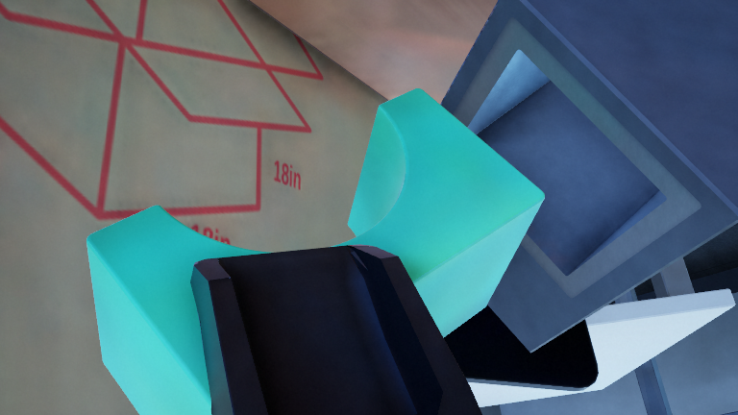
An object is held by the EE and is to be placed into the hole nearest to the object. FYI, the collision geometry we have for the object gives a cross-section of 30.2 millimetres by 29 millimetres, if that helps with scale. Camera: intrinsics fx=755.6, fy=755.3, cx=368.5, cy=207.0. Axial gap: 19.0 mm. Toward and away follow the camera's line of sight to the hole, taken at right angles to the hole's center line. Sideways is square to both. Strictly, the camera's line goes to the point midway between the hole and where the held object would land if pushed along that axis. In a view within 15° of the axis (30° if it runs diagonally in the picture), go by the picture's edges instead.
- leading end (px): (455, 199)
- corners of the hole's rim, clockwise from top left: (518, 48), (668, 198), (566, 276), (450, 152)
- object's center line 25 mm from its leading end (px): (348, 262)
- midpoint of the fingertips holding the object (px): (251, 305)
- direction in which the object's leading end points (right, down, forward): [0.73, -0.40, 0.55]
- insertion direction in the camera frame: [0.73, -0.53, 0.44]
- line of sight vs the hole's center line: 51.9 degrees
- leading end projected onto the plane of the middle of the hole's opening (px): (524, 146)
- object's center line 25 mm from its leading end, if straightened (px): (349, 281)
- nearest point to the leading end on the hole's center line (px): (476, 227)
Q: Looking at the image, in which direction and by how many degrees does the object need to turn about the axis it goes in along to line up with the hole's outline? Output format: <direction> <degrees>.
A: clockwise 12.9
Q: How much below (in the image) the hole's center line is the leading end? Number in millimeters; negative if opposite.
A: -6
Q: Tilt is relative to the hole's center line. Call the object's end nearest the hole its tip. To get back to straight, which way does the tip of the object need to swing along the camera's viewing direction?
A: Toward the camera
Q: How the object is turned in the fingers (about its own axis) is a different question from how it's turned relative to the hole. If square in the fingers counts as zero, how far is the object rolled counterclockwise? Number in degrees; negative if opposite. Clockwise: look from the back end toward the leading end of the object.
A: 7.9
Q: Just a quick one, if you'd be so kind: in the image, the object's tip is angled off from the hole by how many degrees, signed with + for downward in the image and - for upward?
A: +5.5°
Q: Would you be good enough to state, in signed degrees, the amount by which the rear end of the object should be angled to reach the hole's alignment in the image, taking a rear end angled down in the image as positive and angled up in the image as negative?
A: +5.5°
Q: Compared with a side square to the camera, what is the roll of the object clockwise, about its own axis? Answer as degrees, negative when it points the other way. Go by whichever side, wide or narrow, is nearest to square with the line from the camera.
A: -25.6
